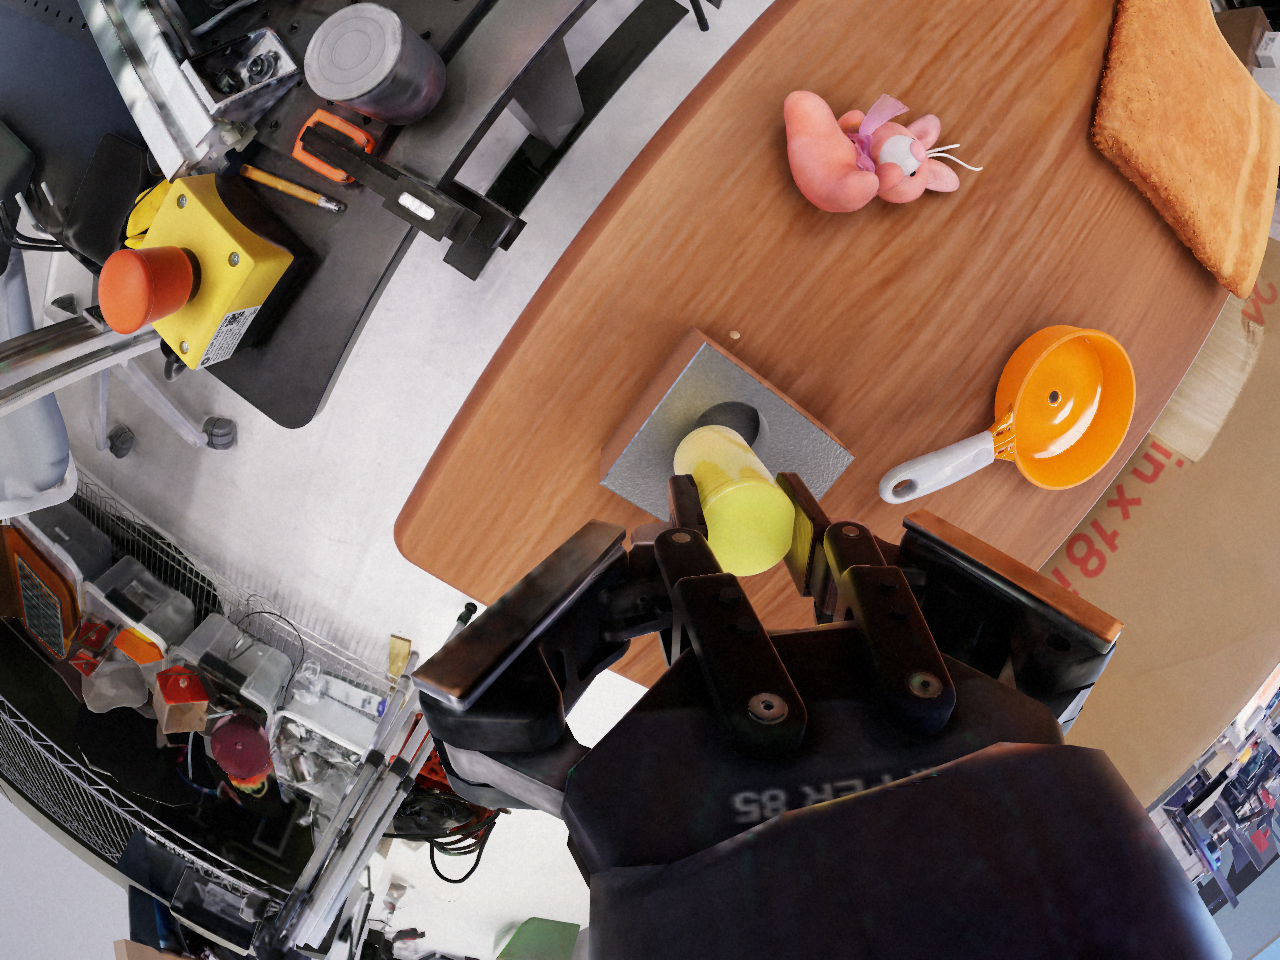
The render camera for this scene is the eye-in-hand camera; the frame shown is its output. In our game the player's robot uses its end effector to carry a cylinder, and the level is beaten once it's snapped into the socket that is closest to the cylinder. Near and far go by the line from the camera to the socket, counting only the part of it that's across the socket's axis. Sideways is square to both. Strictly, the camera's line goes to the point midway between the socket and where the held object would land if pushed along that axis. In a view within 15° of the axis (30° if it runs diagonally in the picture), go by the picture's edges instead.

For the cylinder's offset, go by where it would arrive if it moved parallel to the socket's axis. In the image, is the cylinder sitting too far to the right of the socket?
No
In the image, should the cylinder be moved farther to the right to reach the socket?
Yes
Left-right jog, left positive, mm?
-9.7 mm
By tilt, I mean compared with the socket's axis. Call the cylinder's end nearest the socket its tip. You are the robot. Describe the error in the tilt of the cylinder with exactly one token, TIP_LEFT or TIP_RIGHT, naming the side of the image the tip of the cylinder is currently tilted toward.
TIP_LEFT
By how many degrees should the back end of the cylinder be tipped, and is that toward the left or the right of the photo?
2°, toward the left.
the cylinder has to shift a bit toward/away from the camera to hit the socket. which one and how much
toward, 1.5 mm
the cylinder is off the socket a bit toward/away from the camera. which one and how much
away, 1.5 mm
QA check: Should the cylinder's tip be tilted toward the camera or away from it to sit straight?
The tip should be tilted 4° toward the camera.
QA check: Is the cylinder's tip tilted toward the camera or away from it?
The tip is tilted 4° away from the camera.
